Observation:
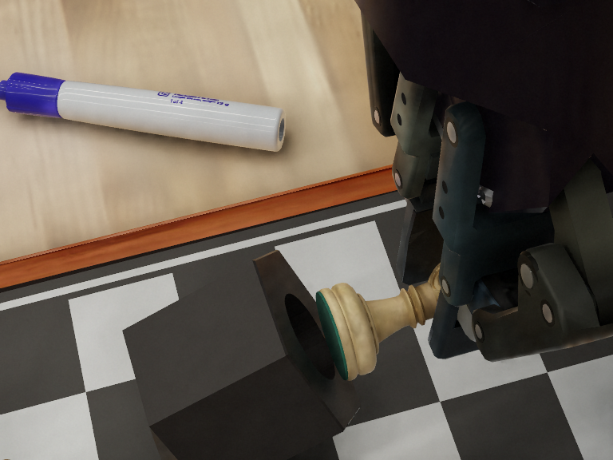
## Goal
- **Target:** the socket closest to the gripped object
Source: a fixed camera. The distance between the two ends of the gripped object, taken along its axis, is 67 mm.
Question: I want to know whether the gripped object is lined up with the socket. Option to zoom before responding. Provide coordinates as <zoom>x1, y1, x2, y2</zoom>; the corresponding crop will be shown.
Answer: <zoom>240, 220, 450, 430</zoom>
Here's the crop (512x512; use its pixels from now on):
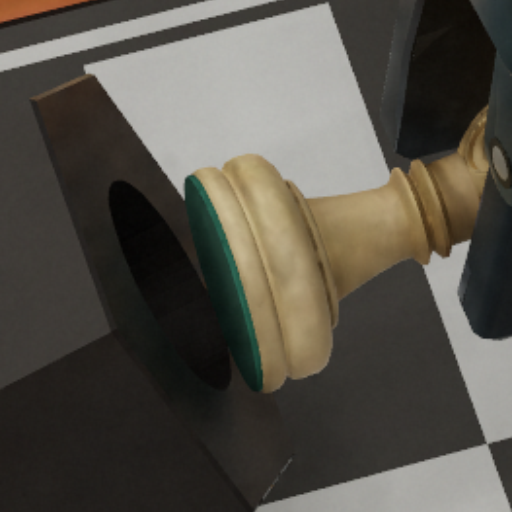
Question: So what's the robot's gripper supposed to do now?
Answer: Tilt the gripped object's tail end 8° up in the image and 20° toward the camera, pivoting on its leading end. Shift the gripped object 3 mm up in the image and 3 mm away from the camera. Then slide it straight in.
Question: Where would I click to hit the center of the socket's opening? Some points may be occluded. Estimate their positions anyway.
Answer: (170, 283)
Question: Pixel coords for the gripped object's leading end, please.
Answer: (218, 286)
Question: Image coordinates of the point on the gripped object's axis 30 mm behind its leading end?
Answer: (452, 205)
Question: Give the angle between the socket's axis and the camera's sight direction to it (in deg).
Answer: 76°
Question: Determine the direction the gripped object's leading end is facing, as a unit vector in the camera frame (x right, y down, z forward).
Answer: [-0.94, 0.31, -0.12]
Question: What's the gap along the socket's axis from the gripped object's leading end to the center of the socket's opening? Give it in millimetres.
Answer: 6 mm
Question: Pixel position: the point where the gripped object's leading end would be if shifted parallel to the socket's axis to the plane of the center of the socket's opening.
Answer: (177, 308)
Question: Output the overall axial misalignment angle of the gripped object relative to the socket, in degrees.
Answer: 21°
